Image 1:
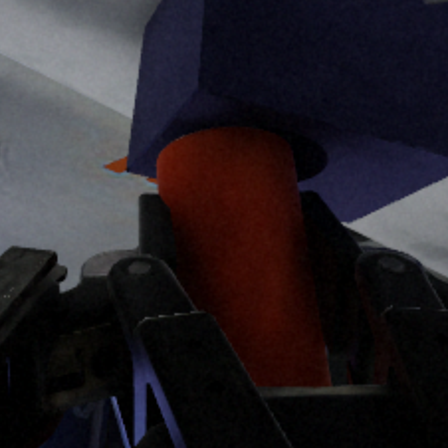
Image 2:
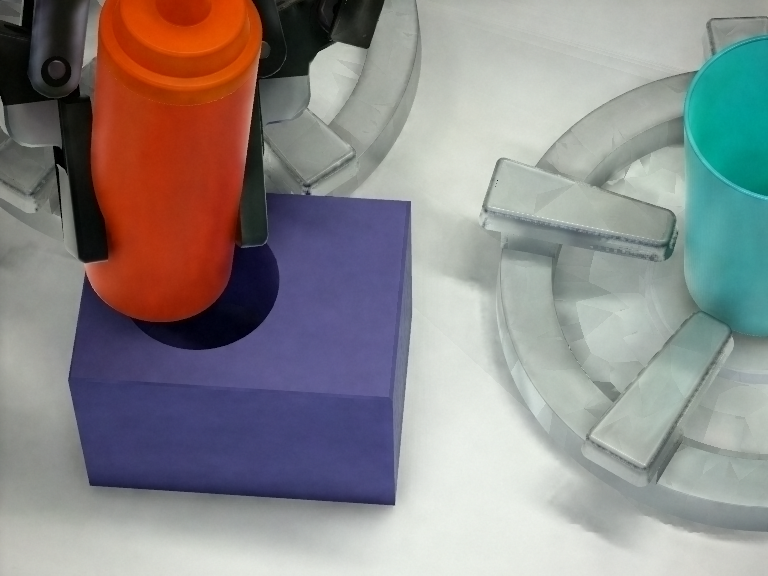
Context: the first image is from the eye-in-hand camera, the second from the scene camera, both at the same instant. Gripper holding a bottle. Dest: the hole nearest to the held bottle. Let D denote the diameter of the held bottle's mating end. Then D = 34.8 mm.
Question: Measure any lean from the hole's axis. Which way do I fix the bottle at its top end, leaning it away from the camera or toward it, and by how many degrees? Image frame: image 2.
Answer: Toward the camera, 2°
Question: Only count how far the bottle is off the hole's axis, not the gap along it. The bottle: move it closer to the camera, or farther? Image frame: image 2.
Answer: Closer
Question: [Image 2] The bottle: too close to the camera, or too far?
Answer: Too far
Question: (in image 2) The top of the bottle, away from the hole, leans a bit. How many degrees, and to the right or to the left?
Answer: 8° to the right
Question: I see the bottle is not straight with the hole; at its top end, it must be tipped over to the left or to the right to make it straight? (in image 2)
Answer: It must be tipped to the left.
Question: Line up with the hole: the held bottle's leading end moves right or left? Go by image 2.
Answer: right
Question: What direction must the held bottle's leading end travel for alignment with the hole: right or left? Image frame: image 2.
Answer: right
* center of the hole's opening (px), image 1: (254, 159)
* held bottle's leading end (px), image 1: (223, 156)
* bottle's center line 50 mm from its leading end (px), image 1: (245, 364)
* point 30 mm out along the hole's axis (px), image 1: (251, 272)
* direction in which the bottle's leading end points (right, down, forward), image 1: [-0.03, -0.85, 0.53]
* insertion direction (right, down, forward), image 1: [0.11, -0.86, 0.50]
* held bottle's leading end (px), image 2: (157, 264)
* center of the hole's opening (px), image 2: (199, 281)
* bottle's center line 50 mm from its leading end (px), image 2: (170, 132)
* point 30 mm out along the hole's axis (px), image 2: (191, 210)
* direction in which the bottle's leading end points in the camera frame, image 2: [-0.12, 0.58, 0.81]
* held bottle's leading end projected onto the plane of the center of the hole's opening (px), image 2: (158, 269)
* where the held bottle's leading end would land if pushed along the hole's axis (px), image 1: (223, 147)
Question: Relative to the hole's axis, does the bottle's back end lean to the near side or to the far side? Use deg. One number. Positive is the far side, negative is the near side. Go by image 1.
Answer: -1
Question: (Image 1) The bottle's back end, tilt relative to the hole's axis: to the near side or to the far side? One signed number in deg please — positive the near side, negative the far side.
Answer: 1
